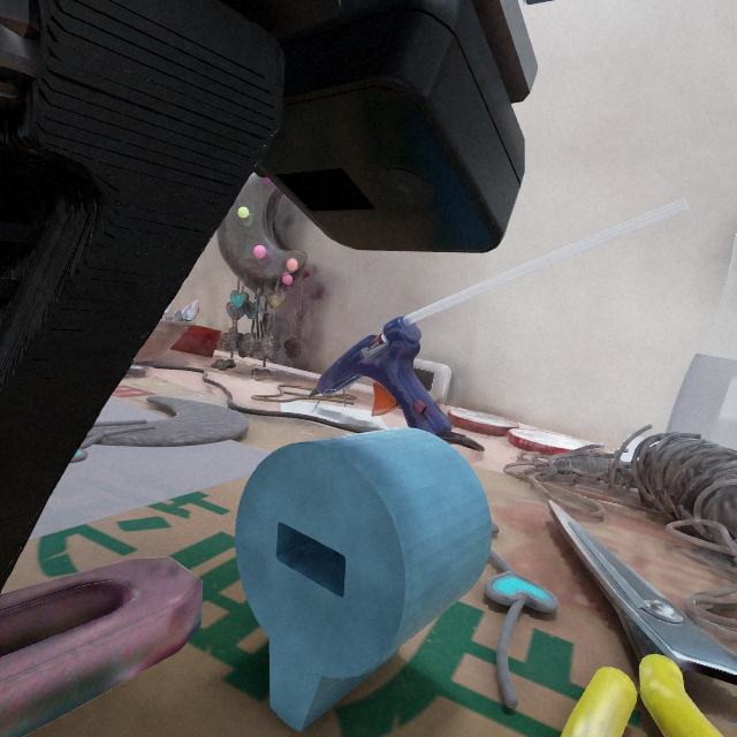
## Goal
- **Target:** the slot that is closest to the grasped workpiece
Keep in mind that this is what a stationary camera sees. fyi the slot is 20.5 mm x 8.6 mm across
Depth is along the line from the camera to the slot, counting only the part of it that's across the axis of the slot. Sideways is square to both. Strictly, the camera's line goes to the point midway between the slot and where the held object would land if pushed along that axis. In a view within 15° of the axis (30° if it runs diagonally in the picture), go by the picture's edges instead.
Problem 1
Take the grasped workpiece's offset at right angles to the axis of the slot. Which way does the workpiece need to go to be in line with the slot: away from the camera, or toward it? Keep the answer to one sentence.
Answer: It needs to go toward the camera.

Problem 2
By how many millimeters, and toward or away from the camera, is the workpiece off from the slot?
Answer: 1 mm away from the camera.

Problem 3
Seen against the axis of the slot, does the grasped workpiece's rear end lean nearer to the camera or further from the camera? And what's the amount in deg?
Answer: Further, 2°

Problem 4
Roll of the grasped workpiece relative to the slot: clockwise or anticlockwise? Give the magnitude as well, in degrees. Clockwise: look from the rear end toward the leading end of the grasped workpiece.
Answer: Anticlockwise, 1°
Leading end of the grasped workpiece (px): (186,588)
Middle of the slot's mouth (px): (309,557)
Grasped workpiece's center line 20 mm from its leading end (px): (57,638)
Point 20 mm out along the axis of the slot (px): (233,589)
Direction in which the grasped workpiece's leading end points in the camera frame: [0.61, -0.01, 0.79]
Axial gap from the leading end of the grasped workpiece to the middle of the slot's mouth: 28 mm
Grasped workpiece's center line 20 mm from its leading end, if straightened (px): (59,637)
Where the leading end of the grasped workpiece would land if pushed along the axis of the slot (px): (301,544)
